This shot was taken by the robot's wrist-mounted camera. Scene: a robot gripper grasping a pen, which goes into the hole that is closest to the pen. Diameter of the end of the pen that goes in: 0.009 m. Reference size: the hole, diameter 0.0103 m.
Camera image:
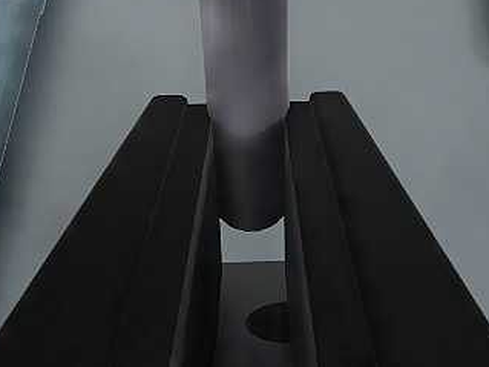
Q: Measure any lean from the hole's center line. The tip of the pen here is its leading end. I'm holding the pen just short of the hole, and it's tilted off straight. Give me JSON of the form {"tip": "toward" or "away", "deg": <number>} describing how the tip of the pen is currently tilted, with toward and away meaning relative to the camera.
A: {"tip": "away", "deg": 25}
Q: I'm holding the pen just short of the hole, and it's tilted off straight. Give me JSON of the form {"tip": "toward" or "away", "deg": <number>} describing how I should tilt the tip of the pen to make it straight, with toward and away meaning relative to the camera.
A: {"tip": "toward", "deg": 25}
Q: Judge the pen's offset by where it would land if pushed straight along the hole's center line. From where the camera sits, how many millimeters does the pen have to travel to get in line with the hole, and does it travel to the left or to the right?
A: 4.1 mm, to the right
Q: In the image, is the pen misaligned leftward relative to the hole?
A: Yes
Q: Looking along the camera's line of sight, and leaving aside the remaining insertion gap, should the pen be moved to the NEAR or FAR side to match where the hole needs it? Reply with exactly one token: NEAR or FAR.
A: NEAR
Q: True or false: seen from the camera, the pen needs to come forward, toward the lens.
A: True
